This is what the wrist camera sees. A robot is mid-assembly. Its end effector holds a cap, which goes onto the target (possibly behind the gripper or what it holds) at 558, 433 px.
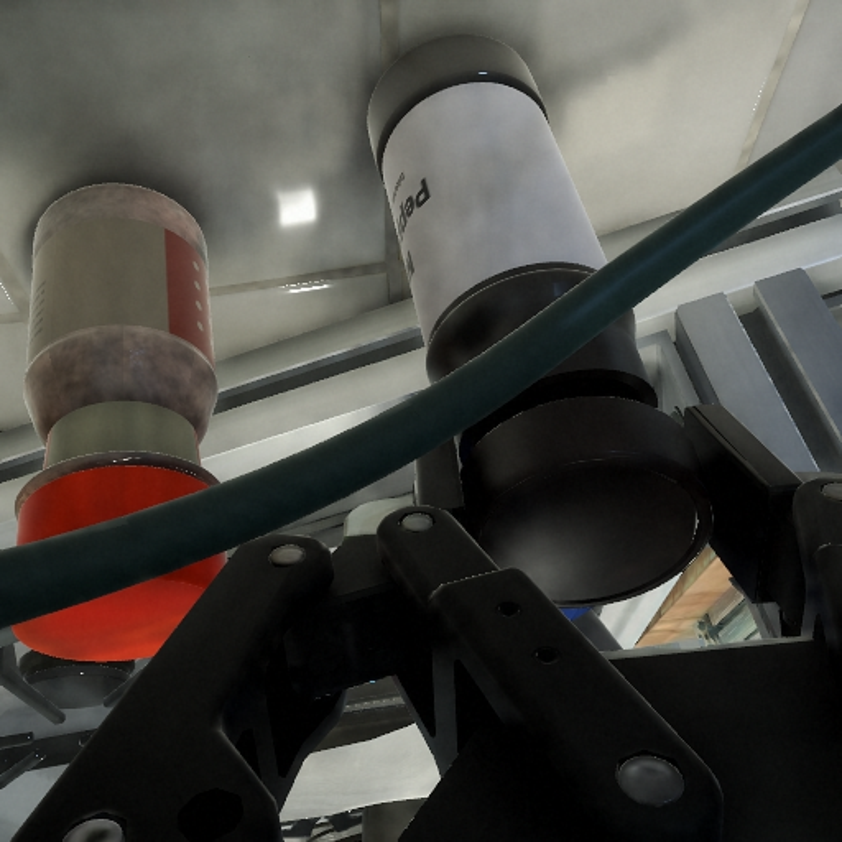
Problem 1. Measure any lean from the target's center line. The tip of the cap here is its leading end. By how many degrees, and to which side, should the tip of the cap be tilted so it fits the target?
5° to the left

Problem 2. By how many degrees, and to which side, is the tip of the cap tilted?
5° to the right

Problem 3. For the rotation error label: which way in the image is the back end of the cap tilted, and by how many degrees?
Left, 5°

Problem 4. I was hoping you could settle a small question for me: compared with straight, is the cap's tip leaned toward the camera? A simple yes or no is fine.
No

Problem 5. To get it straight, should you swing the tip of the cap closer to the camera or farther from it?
closer

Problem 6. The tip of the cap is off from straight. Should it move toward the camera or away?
toward
